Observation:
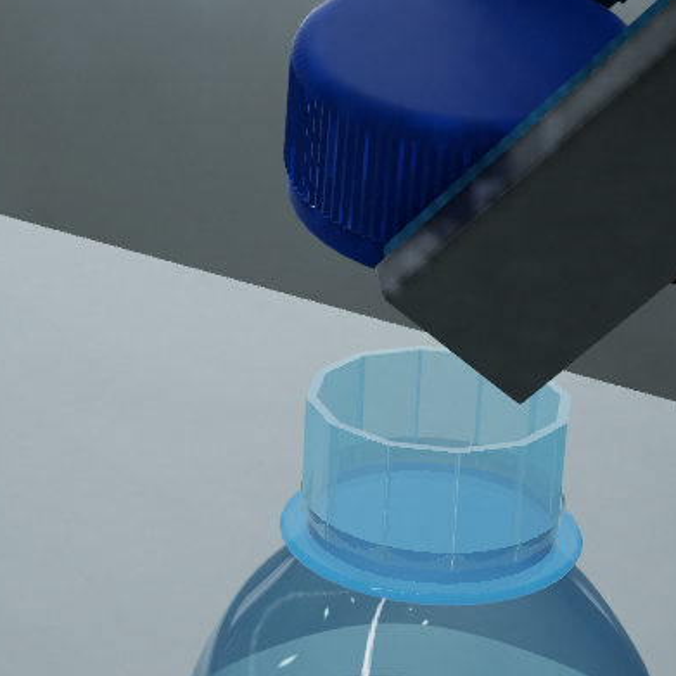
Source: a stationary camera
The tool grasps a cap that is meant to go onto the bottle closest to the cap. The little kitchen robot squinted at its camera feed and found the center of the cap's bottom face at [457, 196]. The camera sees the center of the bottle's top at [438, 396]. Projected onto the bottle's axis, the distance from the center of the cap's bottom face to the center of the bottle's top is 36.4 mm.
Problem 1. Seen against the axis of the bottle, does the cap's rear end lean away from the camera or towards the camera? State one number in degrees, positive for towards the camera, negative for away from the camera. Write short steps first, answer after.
If it were straight, the cap would be seen about 72° from end-on
It's seen about 59° from end-on
Its rear end leans 72 - 59 = 13° towards the camera, so its leading end points away from the camera
So: 13

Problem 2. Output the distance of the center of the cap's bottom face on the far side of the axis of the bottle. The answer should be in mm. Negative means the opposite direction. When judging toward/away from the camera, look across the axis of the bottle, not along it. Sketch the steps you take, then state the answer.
Leading end at [457, 196], bottle at [438, 396]
Gap along the axis ≈ 36.4 mm
Pushed straight on, it lands at [440, 471]
Its miss has a component of 75.1 px towards the camera
Scale that way ≈ 3.17 px/mm
Offset = 75.1 / 3.17 = 23.7 mm
So: -23.7

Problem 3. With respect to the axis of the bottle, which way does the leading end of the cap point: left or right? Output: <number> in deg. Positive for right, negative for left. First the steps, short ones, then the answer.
Leading end at [457, 196]
20 mm back along its center line: [470, 46]
If it were straight, that would be at [467, 32]
The difference has a component of 4.0 px right
At about 8.77 px/mm, that's 4.0 / 8.77 = 0.5 mm
Its rear end leans asin(0.5 / 20) = 1° that way, so its leading end points left
So: -1

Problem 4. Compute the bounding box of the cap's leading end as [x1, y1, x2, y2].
[286, 113, 628, 290]

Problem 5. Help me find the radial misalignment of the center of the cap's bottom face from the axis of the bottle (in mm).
23.7
